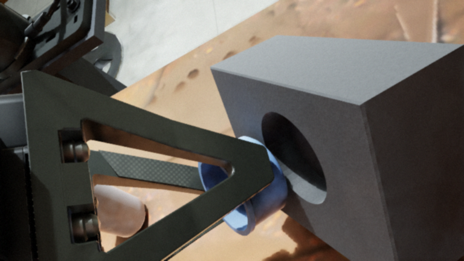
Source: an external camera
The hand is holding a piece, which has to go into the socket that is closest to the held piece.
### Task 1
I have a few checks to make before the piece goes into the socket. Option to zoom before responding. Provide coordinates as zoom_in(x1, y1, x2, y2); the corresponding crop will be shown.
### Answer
zoom_in(140, 70, 330, 260)
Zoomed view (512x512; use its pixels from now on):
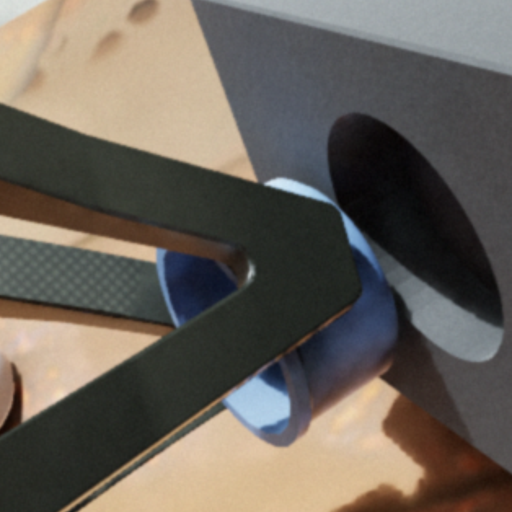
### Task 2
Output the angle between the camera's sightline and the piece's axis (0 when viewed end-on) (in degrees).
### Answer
64°
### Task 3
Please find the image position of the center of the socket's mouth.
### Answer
(408, 238)
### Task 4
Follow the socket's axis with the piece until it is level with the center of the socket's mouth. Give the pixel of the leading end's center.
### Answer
(346, 264)
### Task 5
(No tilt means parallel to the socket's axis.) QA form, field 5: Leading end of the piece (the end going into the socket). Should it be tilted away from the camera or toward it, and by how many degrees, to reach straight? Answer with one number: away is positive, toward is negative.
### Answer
-7°
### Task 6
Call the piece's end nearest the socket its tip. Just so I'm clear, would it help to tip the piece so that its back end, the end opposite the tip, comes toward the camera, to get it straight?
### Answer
No
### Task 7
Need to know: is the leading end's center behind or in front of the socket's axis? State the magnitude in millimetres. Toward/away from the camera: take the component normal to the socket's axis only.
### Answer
behind, 25.0 mm
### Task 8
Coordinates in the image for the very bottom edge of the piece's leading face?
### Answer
(388, 365)
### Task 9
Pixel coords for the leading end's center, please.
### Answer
(332, 271)
